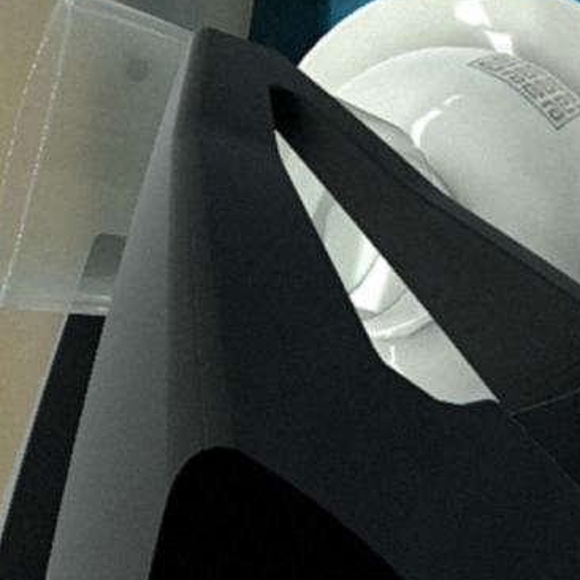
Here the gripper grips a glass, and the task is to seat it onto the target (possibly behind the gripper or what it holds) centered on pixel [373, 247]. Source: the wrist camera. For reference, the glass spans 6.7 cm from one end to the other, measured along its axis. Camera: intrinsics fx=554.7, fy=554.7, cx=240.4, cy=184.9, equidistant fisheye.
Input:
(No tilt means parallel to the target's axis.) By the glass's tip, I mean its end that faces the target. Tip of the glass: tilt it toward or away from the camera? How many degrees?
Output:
Away, 15°
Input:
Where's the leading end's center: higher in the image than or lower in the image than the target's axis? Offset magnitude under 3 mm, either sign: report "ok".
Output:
Higher
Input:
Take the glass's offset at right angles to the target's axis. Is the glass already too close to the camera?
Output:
Yes
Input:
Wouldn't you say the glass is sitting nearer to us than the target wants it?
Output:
Yes
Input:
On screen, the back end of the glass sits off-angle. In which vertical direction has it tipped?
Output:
Up
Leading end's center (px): x=364, y=223
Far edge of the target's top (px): x=298, y=258
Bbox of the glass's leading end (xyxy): [305, 128, 439, 321]
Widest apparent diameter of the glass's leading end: 197 px
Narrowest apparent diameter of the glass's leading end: 130 px
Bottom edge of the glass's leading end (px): x=358, y=322
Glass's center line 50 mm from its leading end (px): x=124, y=166
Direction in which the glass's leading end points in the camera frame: [0.86, 0.21, 0.47]
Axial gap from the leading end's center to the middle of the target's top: 19 mm
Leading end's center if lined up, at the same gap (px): x=329, y=256
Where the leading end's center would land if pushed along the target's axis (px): x=405, y=217
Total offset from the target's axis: 11 mm
